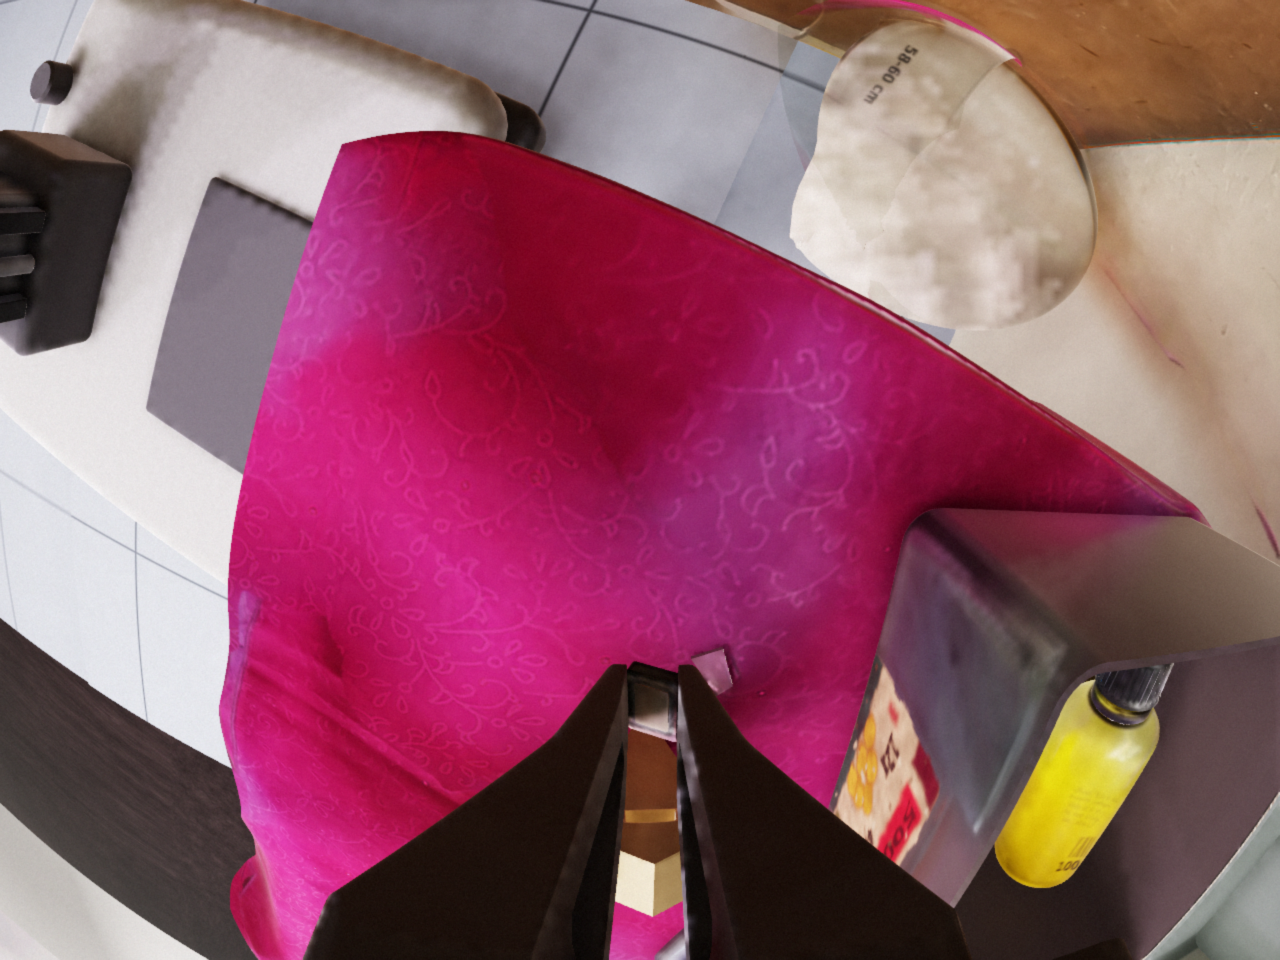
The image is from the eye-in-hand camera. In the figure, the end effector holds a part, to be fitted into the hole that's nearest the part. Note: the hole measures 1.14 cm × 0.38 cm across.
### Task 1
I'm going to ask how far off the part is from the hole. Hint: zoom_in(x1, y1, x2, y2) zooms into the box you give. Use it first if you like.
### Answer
zoom_in(480, 620, 740, 880)
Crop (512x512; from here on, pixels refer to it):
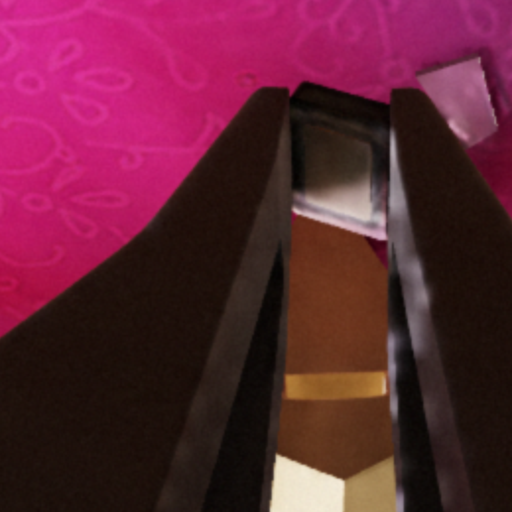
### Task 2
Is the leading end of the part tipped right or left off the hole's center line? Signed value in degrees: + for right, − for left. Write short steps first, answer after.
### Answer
Leading end at (344, 219)
10 mm back along its center line: (344, 147)
If it were straight, that would be at (345, 142)
The difference has a component of 1.6 px left
At about 10.52 px/mm, that's 1.6 / 10.52 = 0.2 mm
Its back end leans asin(0.2 / 10) = 1° that way, so its leading end points right
Final answer: 1
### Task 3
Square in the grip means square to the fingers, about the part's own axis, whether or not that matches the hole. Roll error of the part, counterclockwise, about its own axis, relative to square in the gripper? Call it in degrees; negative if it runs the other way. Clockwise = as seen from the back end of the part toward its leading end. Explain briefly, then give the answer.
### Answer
Across its leading end, its midline runs from (296, 203) to (393, 234)
Square in the fingers, that would run from (290, 218) to (397, 219)
So it's rolled about 23° clockwise
Final answer: -23
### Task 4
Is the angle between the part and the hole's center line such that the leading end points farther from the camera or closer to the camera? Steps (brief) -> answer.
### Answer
If it were straight, the part would be seen about 48° from end-on
It's seen about 44° from end-on
Its back end leans 48 - 44 = 4° closer to the camera, so its leading end points farther from the camera
Final answer: farther
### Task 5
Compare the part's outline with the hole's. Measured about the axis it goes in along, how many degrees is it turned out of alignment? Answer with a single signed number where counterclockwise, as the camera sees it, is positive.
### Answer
-28 degrees
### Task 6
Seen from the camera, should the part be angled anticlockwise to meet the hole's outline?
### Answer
Yes
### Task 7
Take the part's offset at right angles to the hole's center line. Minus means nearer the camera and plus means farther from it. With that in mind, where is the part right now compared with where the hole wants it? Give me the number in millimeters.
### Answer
-1.8 mm
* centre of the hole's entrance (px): (335, 385)
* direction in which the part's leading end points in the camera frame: [0.01, 0.92, 0.39]
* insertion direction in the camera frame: [0.00, 0.95, 0.32]
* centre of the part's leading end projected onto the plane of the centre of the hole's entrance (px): (340, 397)
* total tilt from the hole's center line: 4 degrees
